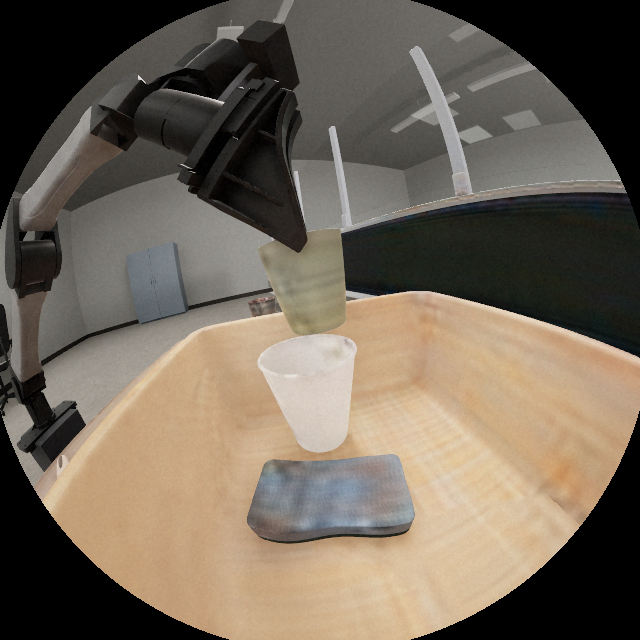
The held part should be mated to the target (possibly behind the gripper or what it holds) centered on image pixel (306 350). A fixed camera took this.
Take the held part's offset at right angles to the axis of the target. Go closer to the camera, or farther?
Closer.
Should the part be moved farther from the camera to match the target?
No
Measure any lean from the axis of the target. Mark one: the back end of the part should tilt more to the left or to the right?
right
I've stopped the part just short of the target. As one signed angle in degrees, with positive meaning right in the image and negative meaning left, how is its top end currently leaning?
-5°
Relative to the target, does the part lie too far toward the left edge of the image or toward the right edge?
It lies too far toward the right edge.
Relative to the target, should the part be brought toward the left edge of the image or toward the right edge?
It should be brought toward the left edge.
